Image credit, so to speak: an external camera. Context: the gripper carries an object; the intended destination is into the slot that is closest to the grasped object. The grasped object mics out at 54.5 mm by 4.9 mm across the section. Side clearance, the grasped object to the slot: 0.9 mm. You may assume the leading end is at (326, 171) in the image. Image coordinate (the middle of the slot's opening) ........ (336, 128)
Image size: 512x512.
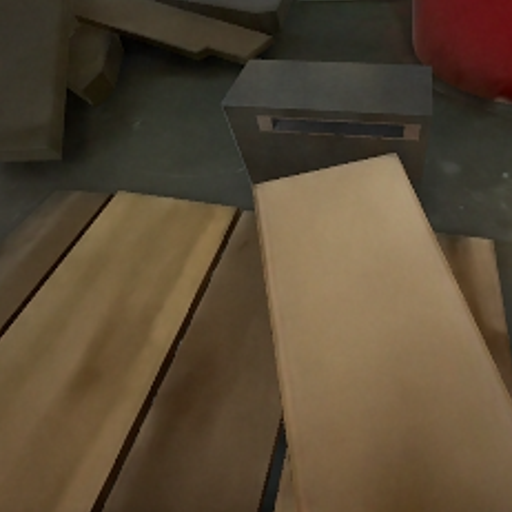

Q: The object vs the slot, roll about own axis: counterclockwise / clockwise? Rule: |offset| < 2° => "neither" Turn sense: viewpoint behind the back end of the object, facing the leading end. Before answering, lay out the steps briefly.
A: Across its leading end, its midline runs from (253, 187) to (395, 156)
Matched to the slot, that would run from (253, 188) to (395, 155)
So it's rolled about 1° clockwise
Answer: neither
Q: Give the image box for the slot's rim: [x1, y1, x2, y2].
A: [270, 117, 404, 138]
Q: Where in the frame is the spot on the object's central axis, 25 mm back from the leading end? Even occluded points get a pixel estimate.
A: (343, 227)
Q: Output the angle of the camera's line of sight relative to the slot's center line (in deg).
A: 39
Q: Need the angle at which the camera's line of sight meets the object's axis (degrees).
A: 50
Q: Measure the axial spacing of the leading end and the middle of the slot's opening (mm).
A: 25.9
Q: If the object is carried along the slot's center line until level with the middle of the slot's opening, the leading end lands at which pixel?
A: (337, 128)
